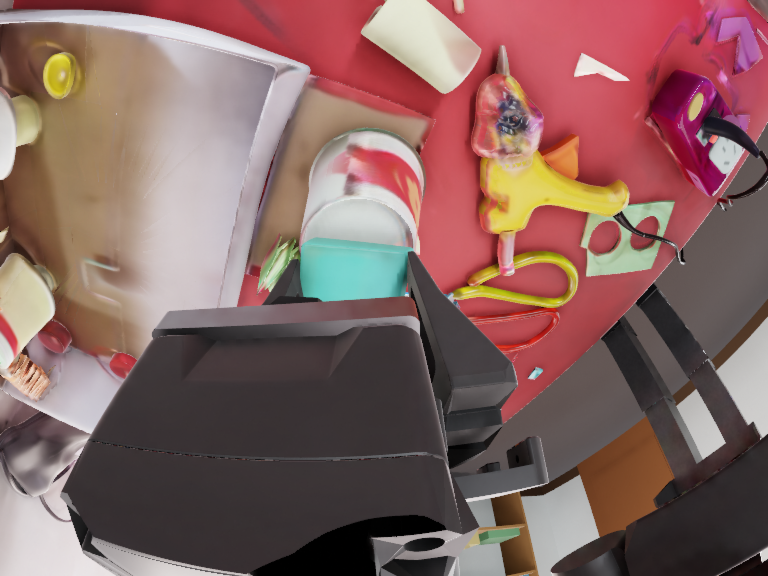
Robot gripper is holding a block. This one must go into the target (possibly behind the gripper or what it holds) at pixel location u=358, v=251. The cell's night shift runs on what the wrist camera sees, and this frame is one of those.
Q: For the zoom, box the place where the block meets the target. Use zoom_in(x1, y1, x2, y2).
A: zoom_in(220, 150, 440, 370)
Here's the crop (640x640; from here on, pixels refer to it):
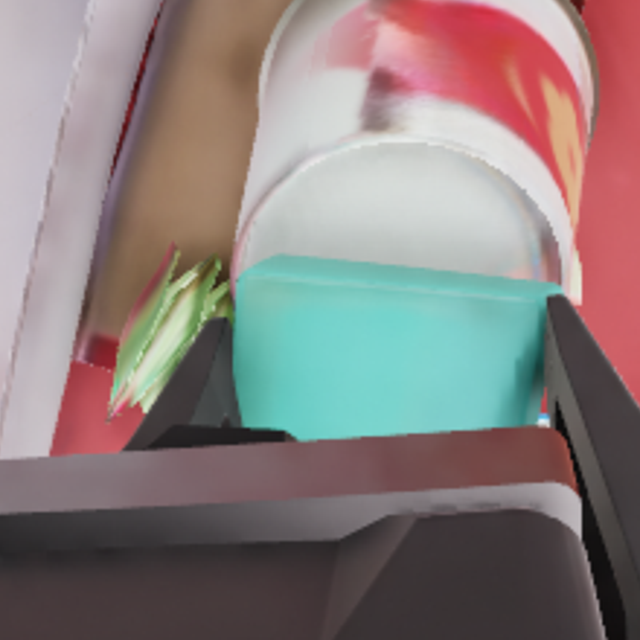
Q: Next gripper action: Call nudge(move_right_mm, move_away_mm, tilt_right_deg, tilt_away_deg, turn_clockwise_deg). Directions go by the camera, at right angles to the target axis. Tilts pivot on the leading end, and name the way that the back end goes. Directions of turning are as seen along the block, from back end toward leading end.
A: nudge(0.2, -14.4, 1, 7, 0)
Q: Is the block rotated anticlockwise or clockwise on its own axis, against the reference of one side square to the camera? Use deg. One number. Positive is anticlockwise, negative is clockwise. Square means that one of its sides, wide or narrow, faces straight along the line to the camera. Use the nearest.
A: -5
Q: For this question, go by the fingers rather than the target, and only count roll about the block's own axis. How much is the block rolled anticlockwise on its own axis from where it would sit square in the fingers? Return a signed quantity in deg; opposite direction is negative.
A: -11
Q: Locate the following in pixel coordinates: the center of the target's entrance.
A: (401, 294)
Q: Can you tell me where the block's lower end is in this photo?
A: (400, 379)
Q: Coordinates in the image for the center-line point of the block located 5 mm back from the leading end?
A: (400, 396)
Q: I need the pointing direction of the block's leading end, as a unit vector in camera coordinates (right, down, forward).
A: [-0.05, -0.53, 0.85]
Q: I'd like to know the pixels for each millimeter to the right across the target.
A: 6.5
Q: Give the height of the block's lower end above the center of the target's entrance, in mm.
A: 3
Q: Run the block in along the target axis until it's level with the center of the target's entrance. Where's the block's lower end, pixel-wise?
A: (400, 369)
